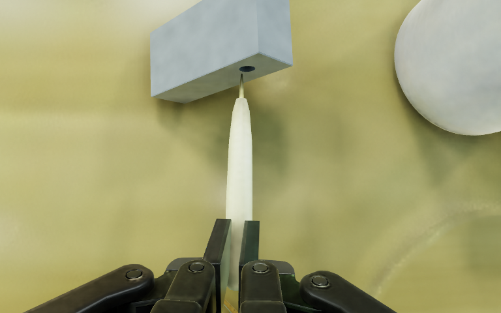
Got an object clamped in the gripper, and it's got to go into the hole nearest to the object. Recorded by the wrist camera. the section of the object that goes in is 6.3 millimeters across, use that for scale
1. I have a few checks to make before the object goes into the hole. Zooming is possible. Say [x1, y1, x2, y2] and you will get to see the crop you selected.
[200, 50, 300, 150]
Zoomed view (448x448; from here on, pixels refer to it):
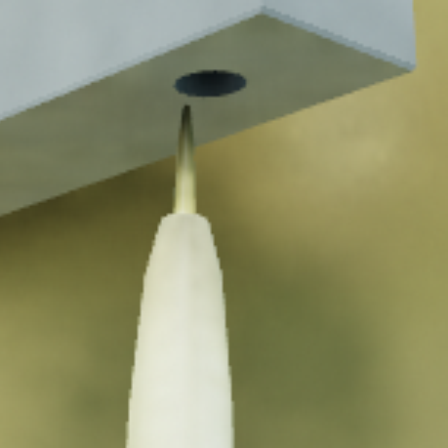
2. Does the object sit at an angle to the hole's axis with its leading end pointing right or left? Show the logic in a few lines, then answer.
Leading end at (186, 106)
30 mm back along its center line: (181, 352)
If it were straight, that would be at (197, 365)
The difference has a component of 15.0 px left
At about 9.09 px/mm, that's 15.0 / 9.09 = 1.7 mm
Its tail end leans asin(1.7 / 30) = 3° that way, so its leading end points right
Answer: Right
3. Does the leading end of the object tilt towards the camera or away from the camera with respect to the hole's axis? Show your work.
If it were straight, the object would be seen about 70° from end-on
It's seen about 60° from end-on
Its tail end leans 70 - 60 = 10° towards the camera, so its leading end points away from the camera
Answer: Away
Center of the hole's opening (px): (210, 84)
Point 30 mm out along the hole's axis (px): (222, 347)
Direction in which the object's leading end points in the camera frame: [0.01, -0.96, 0.30]
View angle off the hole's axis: 70°
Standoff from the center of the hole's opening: 1.3 mm
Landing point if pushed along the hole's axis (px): (186, 95)
